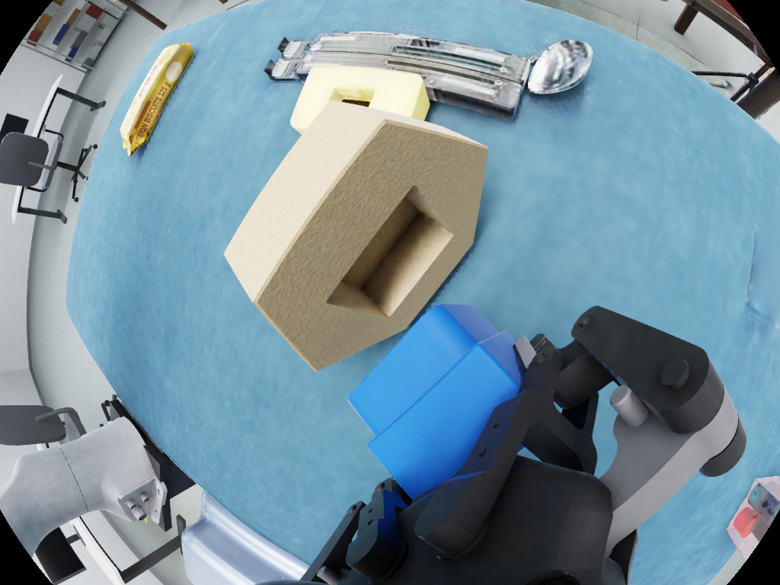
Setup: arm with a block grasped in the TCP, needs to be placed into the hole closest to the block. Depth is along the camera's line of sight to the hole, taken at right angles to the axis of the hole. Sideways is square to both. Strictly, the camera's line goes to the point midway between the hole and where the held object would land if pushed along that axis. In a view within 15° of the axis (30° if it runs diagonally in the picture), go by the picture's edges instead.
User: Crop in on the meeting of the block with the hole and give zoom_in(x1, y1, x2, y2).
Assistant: zoom_in(150, 80, 540, 470)
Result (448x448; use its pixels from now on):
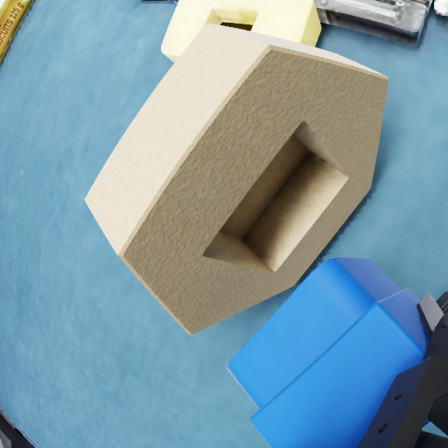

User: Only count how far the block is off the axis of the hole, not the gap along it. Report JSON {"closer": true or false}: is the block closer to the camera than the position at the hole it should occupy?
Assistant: {"closer": true}

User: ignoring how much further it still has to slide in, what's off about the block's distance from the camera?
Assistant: it's too close

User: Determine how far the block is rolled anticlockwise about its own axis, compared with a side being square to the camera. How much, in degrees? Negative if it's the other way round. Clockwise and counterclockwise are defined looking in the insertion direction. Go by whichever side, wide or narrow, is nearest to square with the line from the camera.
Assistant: 23.3

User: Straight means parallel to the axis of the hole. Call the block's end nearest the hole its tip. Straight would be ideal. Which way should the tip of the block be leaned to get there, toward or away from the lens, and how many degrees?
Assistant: Away from the lens, 3.5°

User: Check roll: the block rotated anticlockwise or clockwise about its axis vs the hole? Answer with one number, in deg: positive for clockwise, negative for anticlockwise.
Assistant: -7.1

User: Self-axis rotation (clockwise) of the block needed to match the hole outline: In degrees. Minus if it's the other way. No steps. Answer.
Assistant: 7.1

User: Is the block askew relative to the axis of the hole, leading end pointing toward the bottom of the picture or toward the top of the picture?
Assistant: Up

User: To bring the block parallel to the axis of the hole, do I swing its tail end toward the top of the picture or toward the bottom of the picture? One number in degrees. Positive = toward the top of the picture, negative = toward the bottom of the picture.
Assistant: 4.6

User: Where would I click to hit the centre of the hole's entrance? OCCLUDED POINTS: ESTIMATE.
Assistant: (286, 210)

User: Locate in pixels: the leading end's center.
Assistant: (304, 310)

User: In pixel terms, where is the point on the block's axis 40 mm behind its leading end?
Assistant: (371, 385)

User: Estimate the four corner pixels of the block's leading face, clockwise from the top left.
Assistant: (325, 255), (373, 258), (291, 342), (217, 372)

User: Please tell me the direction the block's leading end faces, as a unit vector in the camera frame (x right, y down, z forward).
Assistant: [-0.62, -0.68, 0.39]

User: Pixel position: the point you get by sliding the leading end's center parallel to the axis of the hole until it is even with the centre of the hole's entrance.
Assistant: (243, 251)
